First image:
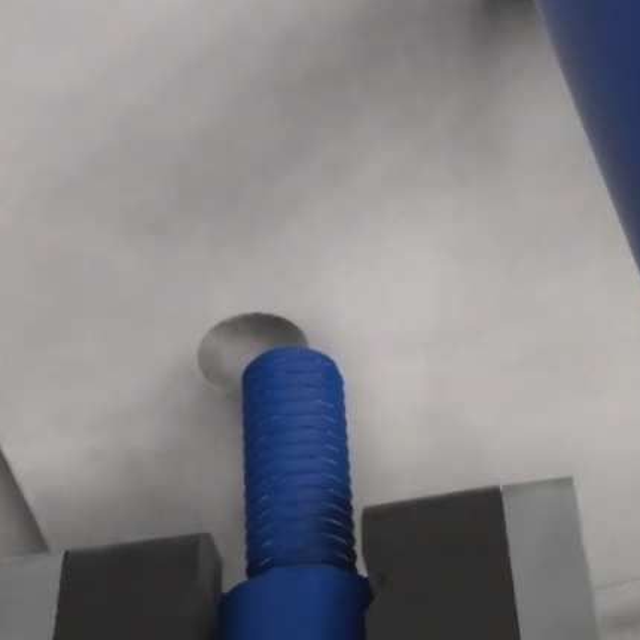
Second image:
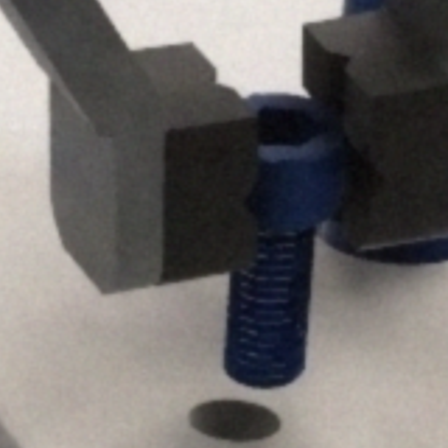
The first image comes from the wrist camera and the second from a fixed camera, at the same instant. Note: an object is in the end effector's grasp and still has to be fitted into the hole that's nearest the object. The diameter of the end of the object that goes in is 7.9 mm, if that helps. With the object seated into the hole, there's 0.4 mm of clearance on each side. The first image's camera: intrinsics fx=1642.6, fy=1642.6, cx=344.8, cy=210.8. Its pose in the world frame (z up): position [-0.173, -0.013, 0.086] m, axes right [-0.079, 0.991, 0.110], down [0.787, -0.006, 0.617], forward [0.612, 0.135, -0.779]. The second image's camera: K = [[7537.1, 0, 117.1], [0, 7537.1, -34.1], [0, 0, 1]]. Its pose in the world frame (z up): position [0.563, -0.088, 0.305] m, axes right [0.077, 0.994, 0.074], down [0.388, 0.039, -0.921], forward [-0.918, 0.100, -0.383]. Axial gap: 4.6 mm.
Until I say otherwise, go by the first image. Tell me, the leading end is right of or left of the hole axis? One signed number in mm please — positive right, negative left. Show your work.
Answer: Leading end at (292, 377), hole at (253, 356)
Gap along the axis ≈ 4.6 mm
Pushed straight in, it lands at (287, 337)
Its miss has a component of 36.0 px right
Scale that way ≈ 12.48 px/mm
Offset = 36.0 / 12.48 = 2.9 mm
Final answer: 2.9
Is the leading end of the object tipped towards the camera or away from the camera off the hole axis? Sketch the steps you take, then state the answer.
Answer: If it were straight, the object would be seen about 44° from end-on
It's seen about 54° from end-on
Its rear end leans 54 - 44 = 10° away from the camera, so its leading end points towards the camera
Final answer: Towards
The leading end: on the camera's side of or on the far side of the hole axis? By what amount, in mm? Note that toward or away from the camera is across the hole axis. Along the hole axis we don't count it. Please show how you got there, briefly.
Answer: The first image: leading end at (292, 377), hole at (253, 356)
The second image: leading end at (263, 368), hole at (234, 419)
Let g be the gap along the axis, d the offset away from the first image's camera, and s the offset to the right in the first image
s ≈ 2.9 mm
In the first image it looks 2.0 mm out along the axis: 0.69 g + 0.73 d - 0.01 s = 2.0
In the second image it looks 5.2 mm out along the axis: 0.9 g - 0.42 d + 0.11 s = 5.2
Solving: g = 4.7 mm, d = -1.6 mm
Final answer: Camera's side, 1.6 mm
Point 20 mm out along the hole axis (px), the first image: (271, 549)
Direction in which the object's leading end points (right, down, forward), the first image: [-0.06, -0.74, 0.67]
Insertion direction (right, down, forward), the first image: [-0.11, -0.62, 0.78]
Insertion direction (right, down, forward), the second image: [-0.07, 0.92, 0.38]
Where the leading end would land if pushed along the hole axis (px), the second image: (259, 411)
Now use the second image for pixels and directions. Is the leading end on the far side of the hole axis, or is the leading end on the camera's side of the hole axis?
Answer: Far side
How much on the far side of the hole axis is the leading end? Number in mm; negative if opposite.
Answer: 2.3
